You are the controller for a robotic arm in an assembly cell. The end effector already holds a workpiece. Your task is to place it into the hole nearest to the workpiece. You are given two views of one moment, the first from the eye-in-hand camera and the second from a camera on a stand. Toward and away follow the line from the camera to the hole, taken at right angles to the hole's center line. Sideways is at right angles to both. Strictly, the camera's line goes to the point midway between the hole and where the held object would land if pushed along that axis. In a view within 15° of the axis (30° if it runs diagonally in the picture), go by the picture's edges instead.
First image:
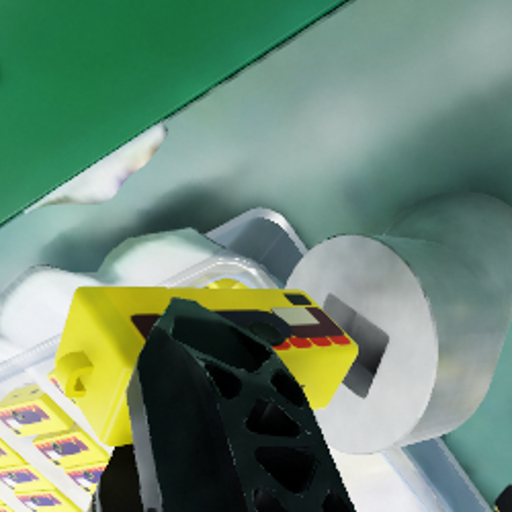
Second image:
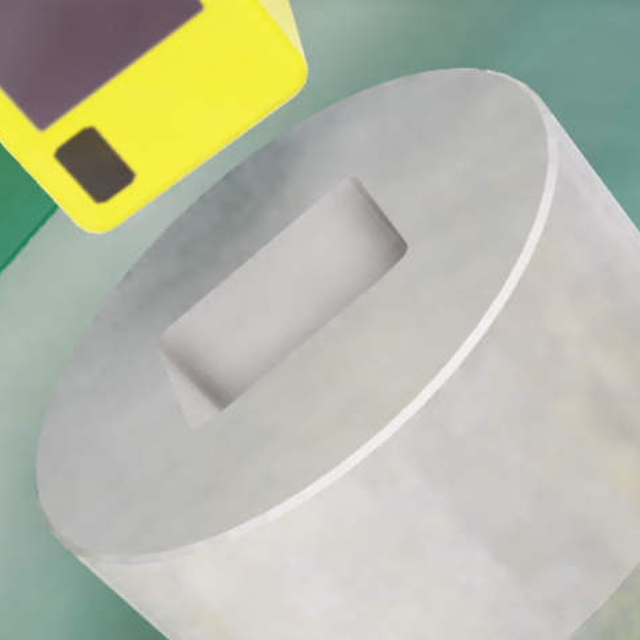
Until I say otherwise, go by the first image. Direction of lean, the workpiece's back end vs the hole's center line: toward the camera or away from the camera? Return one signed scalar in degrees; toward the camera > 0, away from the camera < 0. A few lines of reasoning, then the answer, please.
If it were straight, the workpiece would be seen about 47° from end-on
It's seen about 45° from end-on
Its back end leans 47 - 45 = 2° toward the camera, so its leading end points away from the camera
Final answer: 2
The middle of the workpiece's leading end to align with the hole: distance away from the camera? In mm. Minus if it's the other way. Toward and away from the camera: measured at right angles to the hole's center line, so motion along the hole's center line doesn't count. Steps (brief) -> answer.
The first image: leading end at (317, 348), hole at (346, 345)
The second image: leading end at (198, 123), hole at (275, 298)
Let g be the gap along the axis, d the offset away from the first image's camera, and s the offset downward in the first image
s ≈ -0.1 mm
In the first image it looks 7.5 mm out along the axis: 0.7 g + 0.72 d = 7.5
In the second image it looks 17.0 mm out along the axis: 0.89 g - 0.21 d - 0.4 s = 17.0
Solving: g = 17.5 mm, d = -6.6 mm
Final answer: 6.6
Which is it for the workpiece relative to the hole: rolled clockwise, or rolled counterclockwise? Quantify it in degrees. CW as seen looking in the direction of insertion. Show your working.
Across its leading end, its midline runs from (301, 377) to (333, 317)
Matched to the hole, that would run from (305, 380) to (329, 313)
So it's rolled about 9° clockwise
Final answer: Clockwise, 9°
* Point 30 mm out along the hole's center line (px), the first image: (263, 352)
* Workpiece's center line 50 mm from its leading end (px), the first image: (139, 362)
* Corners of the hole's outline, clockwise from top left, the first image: (328, 291), (391, 336), (364, 402), (306, 354)
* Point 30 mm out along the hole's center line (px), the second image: (73, 77)
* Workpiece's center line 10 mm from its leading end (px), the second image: (131, 43)
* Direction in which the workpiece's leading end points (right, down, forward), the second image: [0.58, 0.63, 0.52]
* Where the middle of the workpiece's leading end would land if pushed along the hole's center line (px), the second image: (309, 248)
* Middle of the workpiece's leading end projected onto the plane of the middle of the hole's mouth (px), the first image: (362, 344)
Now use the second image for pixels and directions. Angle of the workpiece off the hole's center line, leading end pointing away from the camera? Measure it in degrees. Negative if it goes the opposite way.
-1
